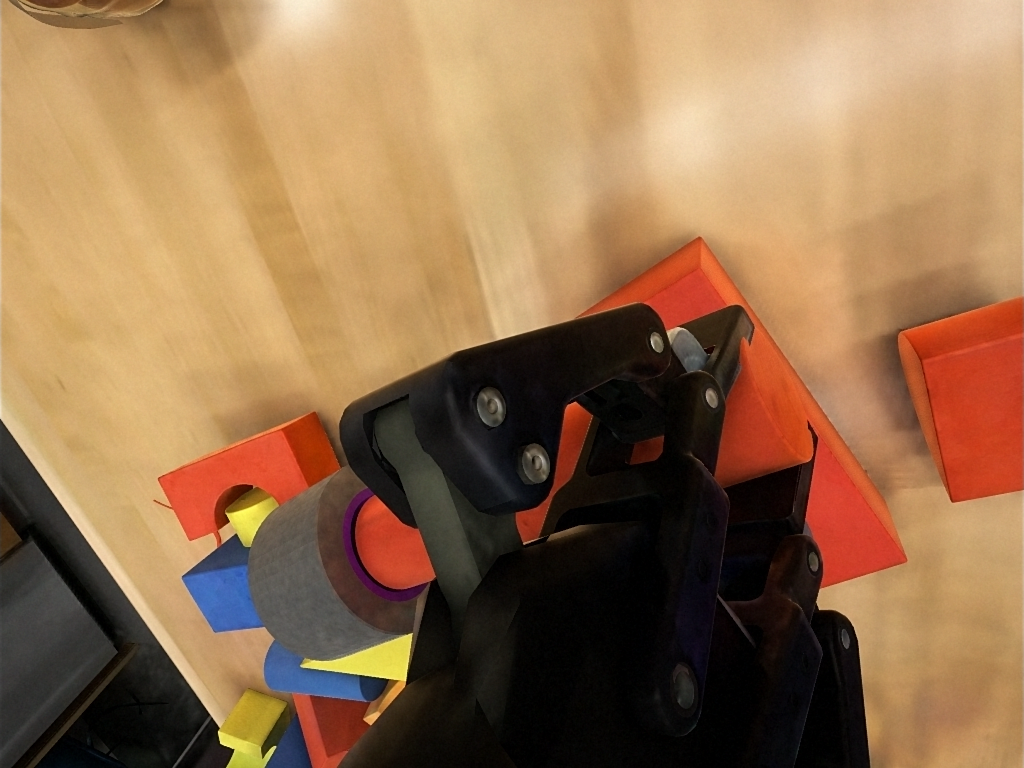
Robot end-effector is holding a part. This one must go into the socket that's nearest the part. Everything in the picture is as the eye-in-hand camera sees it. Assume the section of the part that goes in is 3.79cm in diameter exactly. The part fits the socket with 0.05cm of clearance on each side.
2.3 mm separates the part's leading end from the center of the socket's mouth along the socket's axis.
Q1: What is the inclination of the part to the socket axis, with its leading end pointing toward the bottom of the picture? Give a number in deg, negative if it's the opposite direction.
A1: -3
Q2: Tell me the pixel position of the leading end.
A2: (395, 539)
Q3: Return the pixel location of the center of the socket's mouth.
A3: (391, 541)
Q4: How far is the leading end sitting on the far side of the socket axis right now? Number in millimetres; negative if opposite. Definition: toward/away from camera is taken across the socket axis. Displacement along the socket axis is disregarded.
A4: 0
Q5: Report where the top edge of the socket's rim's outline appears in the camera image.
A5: (371, 495)
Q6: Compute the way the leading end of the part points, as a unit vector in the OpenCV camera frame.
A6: [-0.74, 0.38, 0.55]
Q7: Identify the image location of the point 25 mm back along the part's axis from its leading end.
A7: (439, 522)
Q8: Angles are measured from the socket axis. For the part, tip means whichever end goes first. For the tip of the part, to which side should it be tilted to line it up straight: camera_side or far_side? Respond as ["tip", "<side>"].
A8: ["tip", "camera_side"]
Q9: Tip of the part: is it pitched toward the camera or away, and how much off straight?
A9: Away, 4°
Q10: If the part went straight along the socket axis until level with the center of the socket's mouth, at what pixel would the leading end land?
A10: (391, 541)
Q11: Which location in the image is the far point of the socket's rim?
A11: (423, 526)
